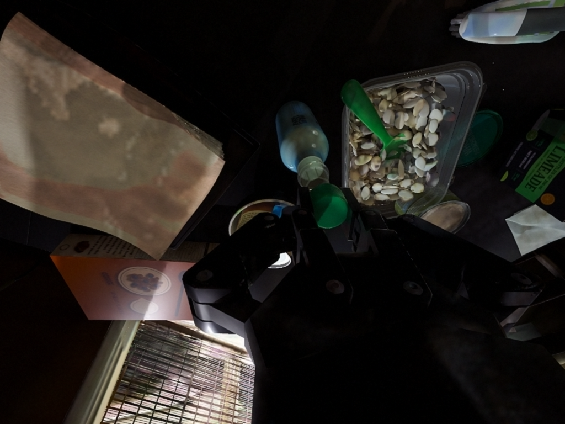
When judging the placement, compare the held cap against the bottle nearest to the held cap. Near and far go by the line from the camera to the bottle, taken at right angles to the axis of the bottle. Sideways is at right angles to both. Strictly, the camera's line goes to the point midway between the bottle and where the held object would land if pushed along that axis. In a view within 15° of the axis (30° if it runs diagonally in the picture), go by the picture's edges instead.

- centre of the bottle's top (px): (317, 188)
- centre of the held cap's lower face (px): (324, 199)
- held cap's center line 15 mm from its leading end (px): (328, 209)
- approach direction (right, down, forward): [-0.07, -0.63, 0.77]
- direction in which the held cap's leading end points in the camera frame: [0.00, -0.47, 0.88]
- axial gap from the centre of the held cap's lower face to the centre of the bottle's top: 16.3 mm
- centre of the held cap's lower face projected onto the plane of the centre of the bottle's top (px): (320, 187)
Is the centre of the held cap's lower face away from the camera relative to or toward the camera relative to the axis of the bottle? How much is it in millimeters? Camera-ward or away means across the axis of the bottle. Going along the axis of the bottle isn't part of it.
toward, 0.2 mm
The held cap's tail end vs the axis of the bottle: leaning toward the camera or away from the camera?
toward
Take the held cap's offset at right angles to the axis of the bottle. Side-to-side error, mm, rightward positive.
2.2 mm
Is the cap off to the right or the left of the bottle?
It's off to the right.
